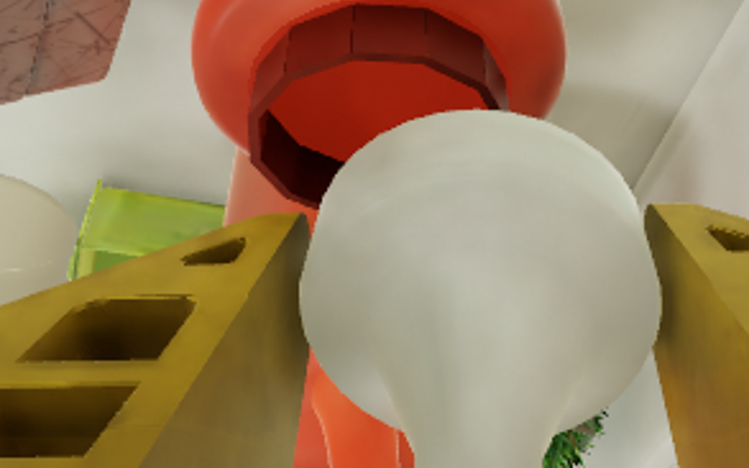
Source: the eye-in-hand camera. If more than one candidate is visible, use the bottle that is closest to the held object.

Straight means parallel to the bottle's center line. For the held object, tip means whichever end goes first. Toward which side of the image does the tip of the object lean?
Right
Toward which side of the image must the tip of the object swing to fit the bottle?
Left
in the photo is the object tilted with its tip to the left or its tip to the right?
right
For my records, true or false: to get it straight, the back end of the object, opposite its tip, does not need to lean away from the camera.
False
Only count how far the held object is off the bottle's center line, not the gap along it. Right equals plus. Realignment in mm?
-12 mm
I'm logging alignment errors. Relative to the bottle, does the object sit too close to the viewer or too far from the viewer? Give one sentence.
It sits too far from the viewer.
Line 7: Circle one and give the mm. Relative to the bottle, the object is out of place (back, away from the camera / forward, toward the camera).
Back, away from the camera, 5 mm
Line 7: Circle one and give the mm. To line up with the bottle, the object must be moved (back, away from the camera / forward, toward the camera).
Forward, toward the camera, 5 mm
